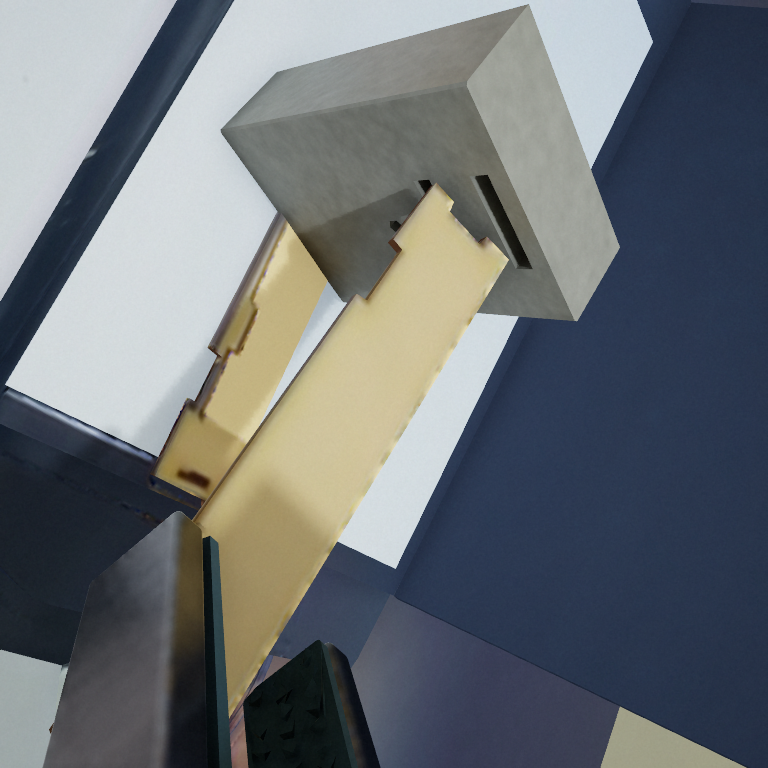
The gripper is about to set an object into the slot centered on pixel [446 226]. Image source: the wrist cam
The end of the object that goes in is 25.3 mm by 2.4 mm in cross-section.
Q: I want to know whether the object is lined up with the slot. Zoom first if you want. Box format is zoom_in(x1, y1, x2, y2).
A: zoom_in(190, 100, 650, 560)
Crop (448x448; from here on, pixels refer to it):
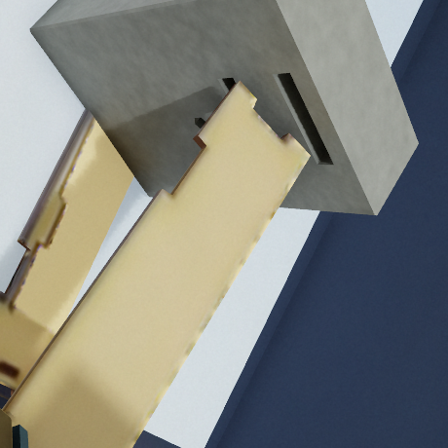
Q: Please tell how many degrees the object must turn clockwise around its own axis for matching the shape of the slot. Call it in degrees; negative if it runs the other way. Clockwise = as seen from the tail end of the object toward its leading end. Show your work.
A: Across its leading end, its midline runs from (236, 82) to (308, 155)
Matched to the slot, that would run from (250, 77) to (293, 158)
So it's rolled about 22° counterclockwise
=> 22
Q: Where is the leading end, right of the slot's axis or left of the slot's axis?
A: Right
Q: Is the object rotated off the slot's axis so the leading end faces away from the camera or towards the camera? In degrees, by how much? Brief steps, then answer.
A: Leading end at (273, 119)
50 mm back along its center line: (163, 282)
If it were straight, that would be at (159, 281)
The difference has a component of 1.1 px towards the camera
At about 1.75 px/mm, that's 1.1 / 1.75 = 0.6 mm
Its tail end leans asin(0.6 / 50) = 1° that way, so its leading end points away from the camera
=> 1° away
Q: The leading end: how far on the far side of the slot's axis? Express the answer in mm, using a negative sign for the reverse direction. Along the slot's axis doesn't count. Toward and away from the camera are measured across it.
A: -11.6
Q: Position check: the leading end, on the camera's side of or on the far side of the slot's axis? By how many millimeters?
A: 11.6 mm to the camera's side
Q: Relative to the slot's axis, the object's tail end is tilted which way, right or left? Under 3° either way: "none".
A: none
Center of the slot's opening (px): (249, 122)
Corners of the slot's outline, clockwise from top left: (217, 78), (232, 77), (279, 163), (264, 163)
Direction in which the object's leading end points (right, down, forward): [0.50, -0.77, 0.40]
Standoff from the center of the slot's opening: 3.7 mm
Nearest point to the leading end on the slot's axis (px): (242, 132)
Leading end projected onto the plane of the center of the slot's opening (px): (280, 109)
